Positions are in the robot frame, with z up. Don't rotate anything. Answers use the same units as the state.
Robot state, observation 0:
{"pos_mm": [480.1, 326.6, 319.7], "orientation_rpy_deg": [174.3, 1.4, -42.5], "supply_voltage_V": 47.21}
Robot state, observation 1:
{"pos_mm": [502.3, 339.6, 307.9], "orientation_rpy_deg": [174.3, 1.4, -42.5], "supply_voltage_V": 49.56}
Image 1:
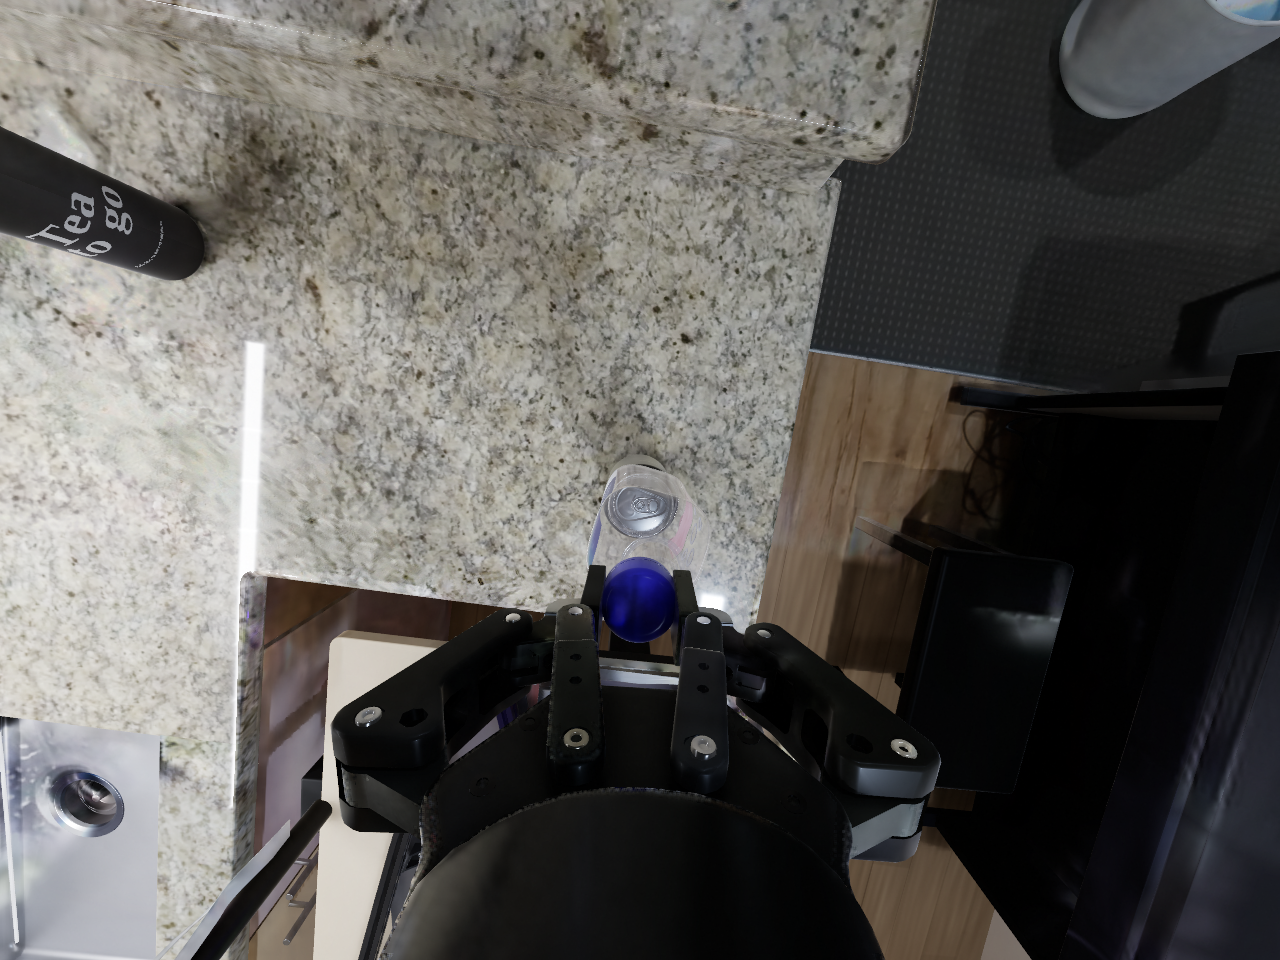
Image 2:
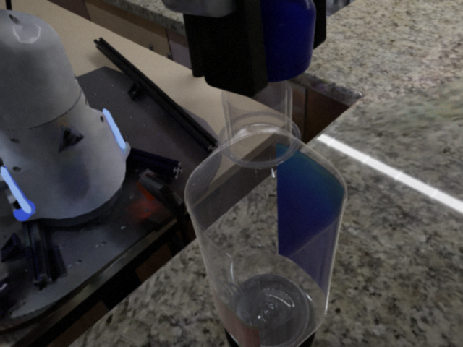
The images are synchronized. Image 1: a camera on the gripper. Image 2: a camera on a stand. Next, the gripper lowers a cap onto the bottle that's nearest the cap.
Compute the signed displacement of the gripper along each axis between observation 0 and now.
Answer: [22.2, 13.0, -11.8]

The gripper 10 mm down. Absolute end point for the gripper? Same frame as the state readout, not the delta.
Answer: [502.3, 339.6, 297.9]
